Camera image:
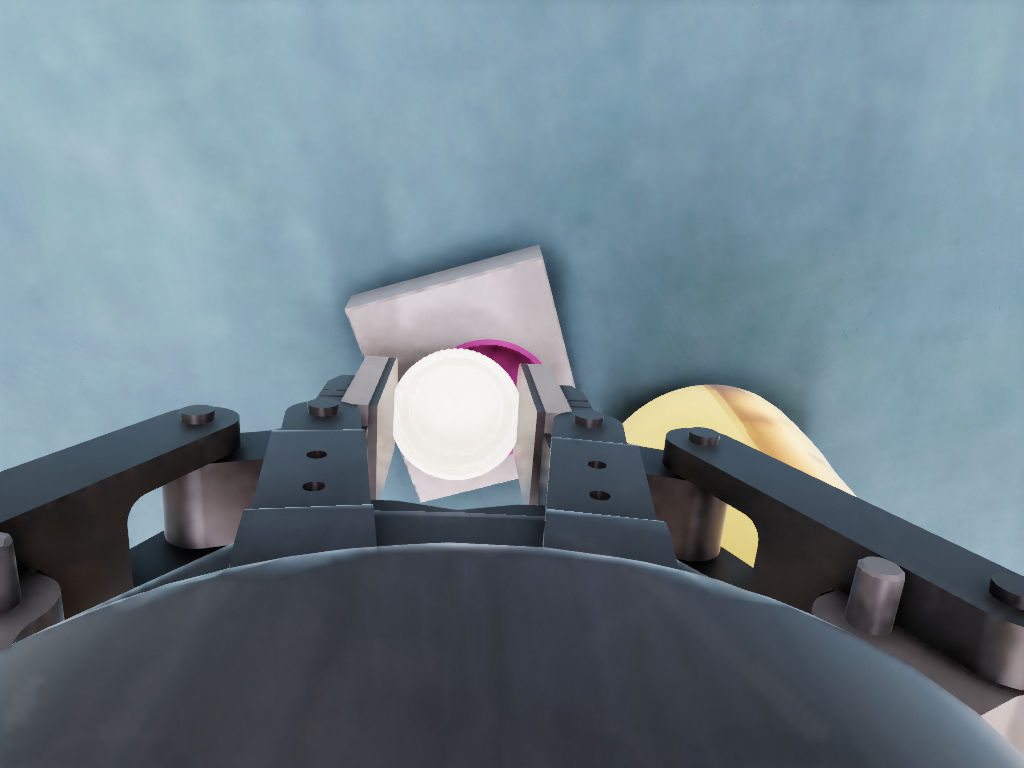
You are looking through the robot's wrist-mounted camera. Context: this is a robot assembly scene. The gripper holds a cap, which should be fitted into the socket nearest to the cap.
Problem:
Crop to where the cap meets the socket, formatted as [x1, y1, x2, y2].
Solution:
[290, 260, 610, 580]
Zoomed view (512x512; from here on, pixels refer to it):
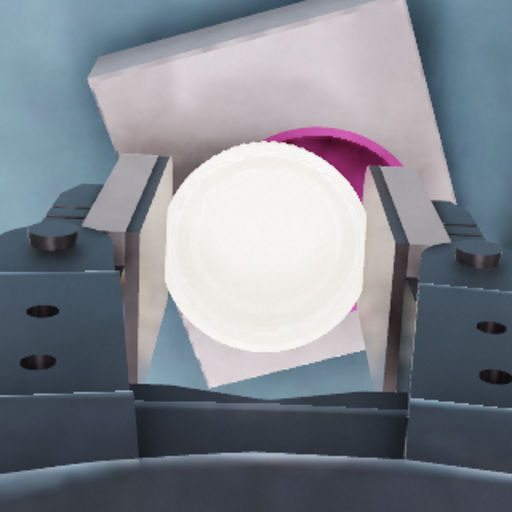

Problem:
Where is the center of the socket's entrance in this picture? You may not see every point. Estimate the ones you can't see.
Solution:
[316, 226]

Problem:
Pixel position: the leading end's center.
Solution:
[266, 237]

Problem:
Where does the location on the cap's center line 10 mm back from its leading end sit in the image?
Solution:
[266, 248]

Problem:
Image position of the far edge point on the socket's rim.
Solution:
[314, 310]

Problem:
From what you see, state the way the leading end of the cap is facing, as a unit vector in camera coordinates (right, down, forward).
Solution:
[-0.08, -0.12, 0.99]

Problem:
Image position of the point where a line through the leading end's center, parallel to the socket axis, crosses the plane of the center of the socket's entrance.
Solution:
[267, 215]

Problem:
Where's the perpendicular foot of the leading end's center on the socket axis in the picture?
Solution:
[317, 247]

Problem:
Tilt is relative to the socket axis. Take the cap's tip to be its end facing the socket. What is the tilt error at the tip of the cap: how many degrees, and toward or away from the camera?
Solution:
19° away from the camera

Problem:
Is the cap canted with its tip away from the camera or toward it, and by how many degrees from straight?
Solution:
Tip away from the camera, 19°

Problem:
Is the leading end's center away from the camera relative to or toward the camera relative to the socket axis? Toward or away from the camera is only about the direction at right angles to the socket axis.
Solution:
toward

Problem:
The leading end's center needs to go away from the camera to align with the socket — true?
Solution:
yes

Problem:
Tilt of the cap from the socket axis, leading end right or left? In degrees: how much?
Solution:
left, 2°

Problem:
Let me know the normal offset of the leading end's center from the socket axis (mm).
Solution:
8 mm
